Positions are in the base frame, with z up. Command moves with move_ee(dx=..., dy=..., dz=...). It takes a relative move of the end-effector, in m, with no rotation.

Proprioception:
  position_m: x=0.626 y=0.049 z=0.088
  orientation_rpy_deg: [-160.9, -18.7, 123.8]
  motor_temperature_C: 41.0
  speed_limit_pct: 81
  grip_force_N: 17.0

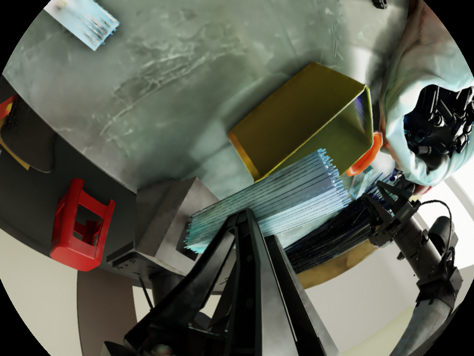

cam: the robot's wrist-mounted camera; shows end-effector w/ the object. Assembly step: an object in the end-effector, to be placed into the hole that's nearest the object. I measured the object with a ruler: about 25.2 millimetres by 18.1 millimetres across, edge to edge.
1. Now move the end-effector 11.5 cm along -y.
move_ee(dx=0.000, dy=-0.115, dz=0.000)
